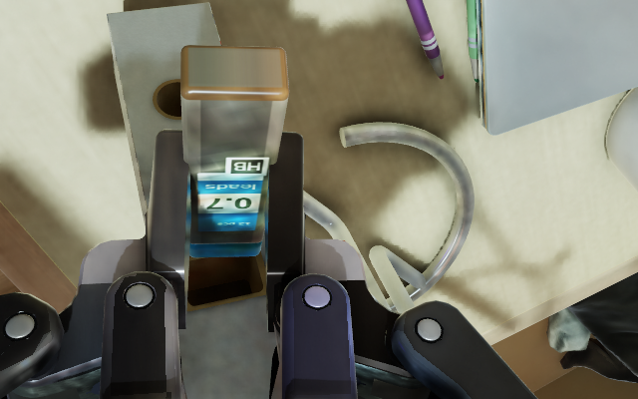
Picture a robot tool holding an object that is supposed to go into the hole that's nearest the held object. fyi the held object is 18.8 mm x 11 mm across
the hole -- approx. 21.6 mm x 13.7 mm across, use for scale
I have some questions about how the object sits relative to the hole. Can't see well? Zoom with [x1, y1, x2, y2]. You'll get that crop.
[60, 70, 360, 370]
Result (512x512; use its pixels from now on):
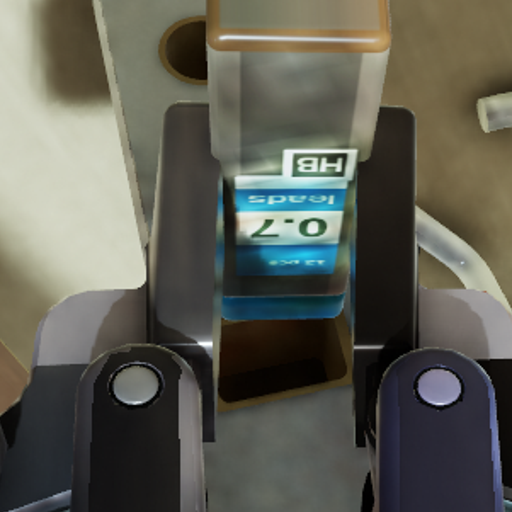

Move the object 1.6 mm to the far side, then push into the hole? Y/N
No. That move goes the wrong way. Twist the object 11.2° counterclockwise, as seen from its rear end. Shift the object 1.6 mm to the near side. Then slide it straight in.

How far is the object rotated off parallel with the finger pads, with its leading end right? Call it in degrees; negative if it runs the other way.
-0.6
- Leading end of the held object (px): (279, 290)
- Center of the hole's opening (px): (276, 353)
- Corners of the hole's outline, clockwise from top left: (204, 329), (329, 304), (349, 377), (221, 404)
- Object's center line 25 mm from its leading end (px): (284, 215)
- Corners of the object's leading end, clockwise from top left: (218, 259), (338, 257), (342, 321), (218, 324)
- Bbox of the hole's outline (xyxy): [204, 304, 349, 404]
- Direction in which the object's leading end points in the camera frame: [-0.14, 0.46, 0.88]

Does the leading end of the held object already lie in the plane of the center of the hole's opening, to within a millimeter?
No
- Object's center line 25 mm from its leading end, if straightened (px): (286, 210)
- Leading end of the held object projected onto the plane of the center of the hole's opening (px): (275, 344)
